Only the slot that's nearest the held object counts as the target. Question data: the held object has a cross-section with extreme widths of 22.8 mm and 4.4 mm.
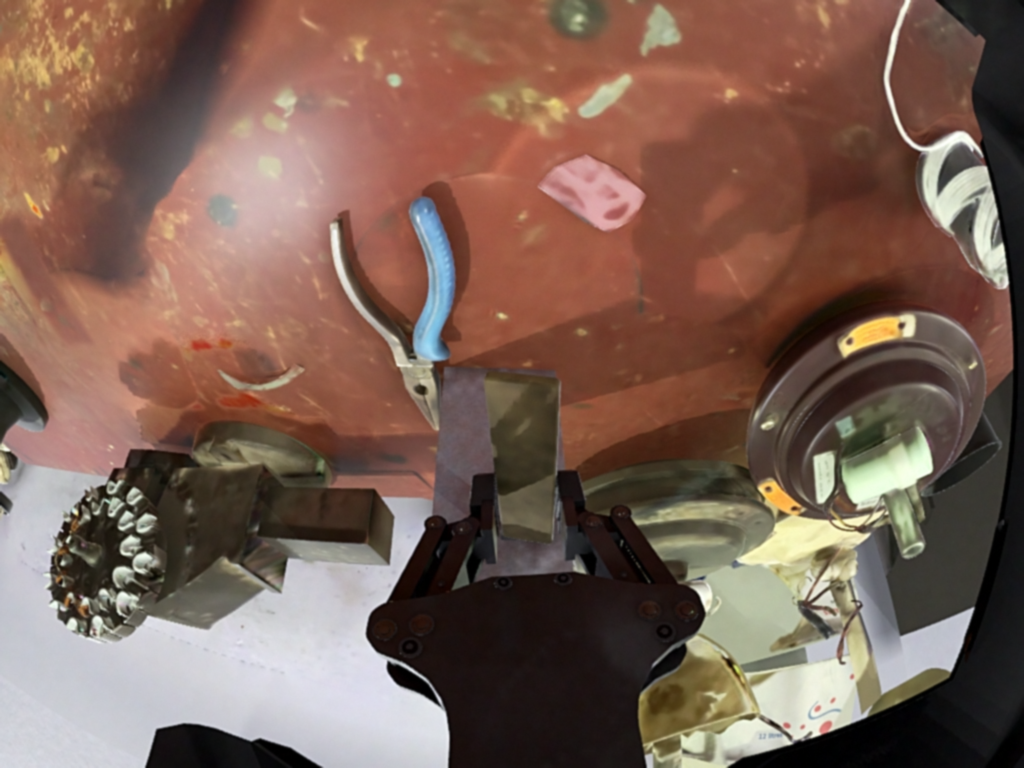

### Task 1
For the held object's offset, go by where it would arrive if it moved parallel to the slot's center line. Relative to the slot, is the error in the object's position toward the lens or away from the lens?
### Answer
Toward the lens
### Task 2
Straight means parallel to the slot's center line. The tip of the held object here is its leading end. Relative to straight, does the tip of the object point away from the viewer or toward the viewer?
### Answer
toward
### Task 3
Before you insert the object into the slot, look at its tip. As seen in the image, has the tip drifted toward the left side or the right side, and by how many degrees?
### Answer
The right side, 8.8 degrees
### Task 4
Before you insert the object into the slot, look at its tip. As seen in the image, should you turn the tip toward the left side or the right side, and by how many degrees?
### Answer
The left side, 8.8 degrees
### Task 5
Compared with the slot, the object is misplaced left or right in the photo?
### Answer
Right
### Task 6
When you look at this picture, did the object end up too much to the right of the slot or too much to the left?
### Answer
right
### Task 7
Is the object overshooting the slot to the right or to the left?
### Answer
right
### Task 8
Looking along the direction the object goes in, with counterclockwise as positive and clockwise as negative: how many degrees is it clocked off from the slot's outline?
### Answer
-14.0°
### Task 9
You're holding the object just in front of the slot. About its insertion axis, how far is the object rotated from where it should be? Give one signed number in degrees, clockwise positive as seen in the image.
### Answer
+14.0°
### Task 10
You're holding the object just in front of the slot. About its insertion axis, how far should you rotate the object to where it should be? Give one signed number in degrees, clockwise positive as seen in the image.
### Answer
-14.0°
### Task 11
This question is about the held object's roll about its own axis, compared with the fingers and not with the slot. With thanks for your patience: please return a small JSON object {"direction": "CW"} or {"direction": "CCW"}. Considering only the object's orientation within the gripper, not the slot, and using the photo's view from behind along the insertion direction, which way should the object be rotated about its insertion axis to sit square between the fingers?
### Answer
{"direction": "CCW"}
